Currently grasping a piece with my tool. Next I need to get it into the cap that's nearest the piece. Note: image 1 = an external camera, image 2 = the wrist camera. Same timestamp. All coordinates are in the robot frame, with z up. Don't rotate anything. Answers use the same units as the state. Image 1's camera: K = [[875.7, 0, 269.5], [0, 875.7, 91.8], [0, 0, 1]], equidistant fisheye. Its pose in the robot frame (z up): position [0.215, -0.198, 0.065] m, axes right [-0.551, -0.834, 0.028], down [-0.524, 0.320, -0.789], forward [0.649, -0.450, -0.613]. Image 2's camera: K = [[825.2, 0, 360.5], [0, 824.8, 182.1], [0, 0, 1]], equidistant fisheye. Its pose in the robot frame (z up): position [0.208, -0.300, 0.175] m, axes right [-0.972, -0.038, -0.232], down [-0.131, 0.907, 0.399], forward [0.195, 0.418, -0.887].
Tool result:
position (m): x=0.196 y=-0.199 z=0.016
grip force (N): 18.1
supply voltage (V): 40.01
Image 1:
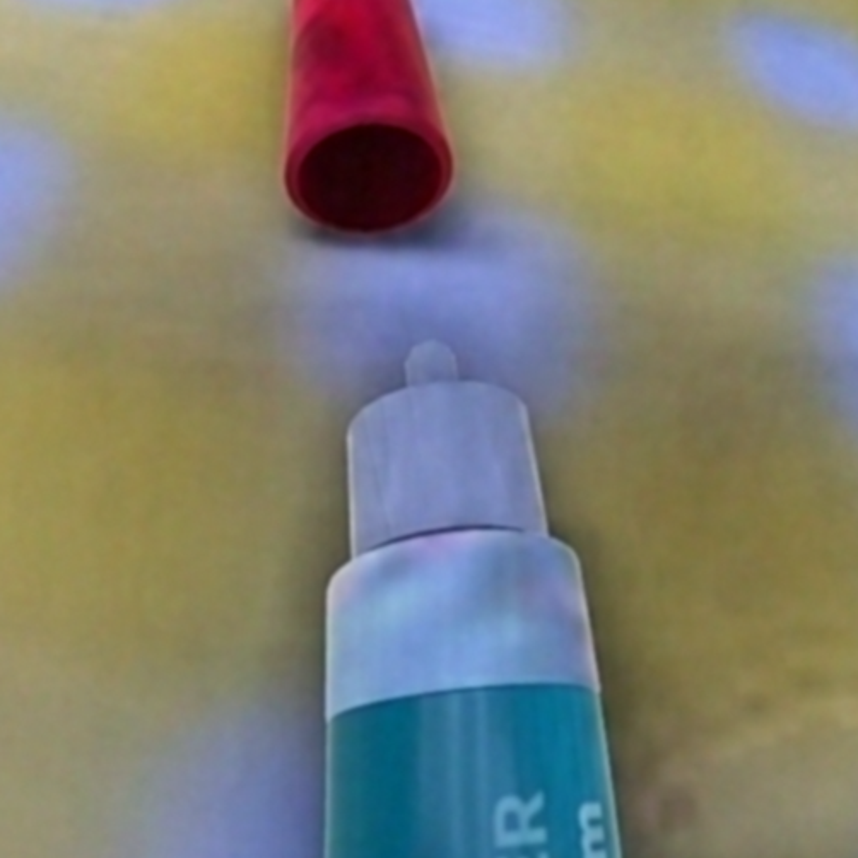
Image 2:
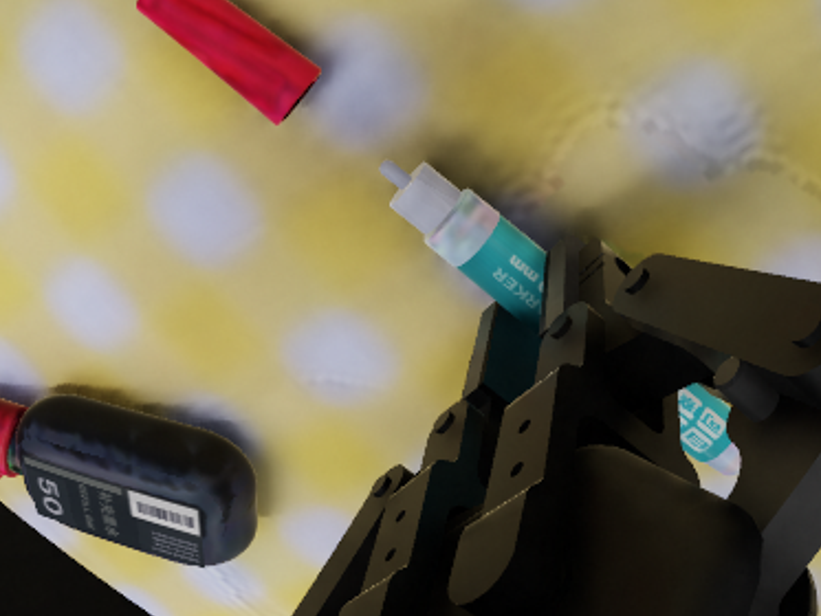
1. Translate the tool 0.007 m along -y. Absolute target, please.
x=0.196 y=-0.206 z=0.016
